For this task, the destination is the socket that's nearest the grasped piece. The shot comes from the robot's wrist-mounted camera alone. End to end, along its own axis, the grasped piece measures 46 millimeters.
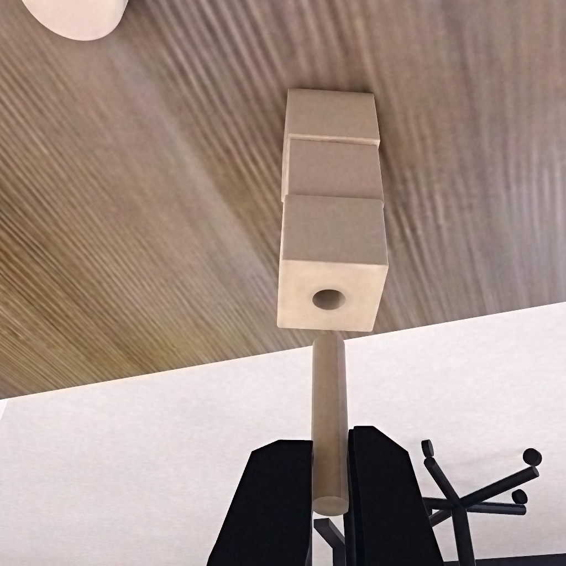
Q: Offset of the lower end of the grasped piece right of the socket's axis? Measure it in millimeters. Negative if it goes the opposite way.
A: -0.4
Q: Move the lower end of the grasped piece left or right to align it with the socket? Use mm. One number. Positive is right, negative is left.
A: 0.4
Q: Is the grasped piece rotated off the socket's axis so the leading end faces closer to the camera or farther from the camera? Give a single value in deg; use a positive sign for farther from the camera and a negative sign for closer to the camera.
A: 9
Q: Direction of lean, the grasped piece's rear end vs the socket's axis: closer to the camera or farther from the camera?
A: Closer
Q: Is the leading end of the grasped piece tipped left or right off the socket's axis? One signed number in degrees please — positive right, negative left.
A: 1
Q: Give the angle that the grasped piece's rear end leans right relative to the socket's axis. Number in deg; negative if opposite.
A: -1
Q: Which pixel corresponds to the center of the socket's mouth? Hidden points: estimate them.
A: [328, 300]
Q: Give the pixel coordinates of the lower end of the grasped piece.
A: [328, 344]
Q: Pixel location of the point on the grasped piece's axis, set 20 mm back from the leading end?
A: [329, 404]
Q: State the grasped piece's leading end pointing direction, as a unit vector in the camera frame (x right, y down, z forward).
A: [0.05, -0.66, 0.75]
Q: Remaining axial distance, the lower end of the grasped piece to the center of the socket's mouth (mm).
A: 15.2 mm
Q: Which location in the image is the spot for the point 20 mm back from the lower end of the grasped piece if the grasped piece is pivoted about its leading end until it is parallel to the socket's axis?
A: [330, 411]
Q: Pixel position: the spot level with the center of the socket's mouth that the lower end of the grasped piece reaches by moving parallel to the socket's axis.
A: [327, 299]
